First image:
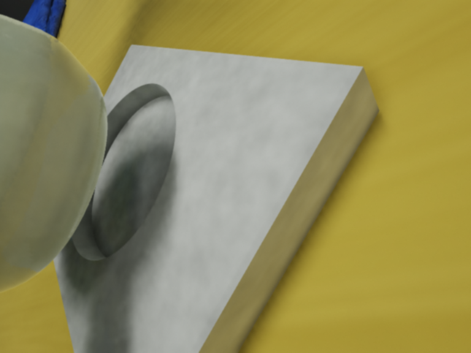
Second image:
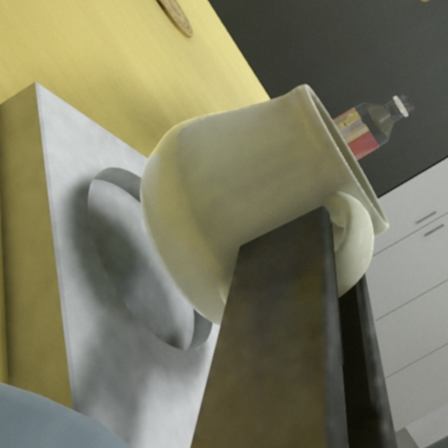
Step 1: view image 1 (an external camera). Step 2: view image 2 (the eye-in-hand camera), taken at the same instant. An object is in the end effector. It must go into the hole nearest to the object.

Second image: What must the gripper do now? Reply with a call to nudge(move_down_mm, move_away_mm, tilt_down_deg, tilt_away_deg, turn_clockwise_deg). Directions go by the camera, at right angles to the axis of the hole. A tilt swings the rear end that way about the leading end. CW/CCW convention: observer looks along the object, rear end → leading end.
nudge(-4.0, 12.2, -1, 2, 0)
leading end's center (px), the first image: (62, 176)
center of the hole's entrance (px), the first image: (115, 165)
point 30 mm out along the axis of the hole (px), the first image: (37, 137)
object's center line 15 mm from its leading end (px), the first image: (12, 163)
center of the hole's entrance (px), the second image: (157, 252)
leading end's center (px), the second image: (191, 243)
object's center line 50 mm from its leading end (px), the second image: (300, 181)
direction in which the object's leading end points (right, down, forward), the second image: [-0.86, 0.51, 0.11]
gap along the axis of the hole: 19.5 mm
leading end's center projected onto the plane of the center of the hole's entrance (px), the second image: (150, 268)
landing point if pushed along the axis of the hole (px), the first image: (113, 189)
